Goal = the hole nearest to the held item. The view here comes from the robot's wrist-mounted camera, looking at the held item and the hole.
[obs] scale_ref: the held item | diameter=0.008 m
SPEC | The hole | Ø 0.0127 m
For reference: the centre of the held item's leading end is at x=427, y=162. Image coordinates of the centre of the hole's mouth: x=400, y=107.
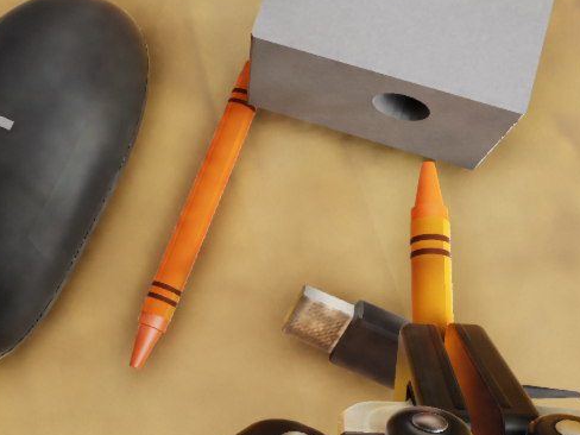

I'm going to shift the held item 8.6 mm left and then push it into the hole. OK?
Not yet. Swing the held item's rear end 14.7 degrees left and 5.2 degrees to the far side, pivoting on its leading end. Then make that move, and slide it straight in.
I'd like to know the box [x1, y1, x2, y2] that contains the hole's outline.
[372, 93, 430, 120]
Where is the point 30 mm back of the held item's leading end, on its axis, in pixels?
x=431, y=298
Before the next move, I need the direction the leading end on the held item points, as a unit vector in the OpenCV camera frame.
[0.07, -0.93, 0.37]
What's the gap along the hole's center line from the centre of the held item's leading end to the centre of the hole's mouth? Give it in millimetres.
11.5 mm
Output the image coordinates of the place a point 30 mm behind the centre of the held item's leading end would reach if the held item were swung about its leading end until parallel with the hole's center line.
x=391, y=295
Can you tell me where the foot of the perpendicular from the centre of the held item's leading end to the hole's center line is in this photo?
x=387, y=154
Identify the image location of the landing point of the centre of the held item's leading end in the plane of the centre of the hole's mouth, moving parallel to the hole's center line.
x=440, y=114
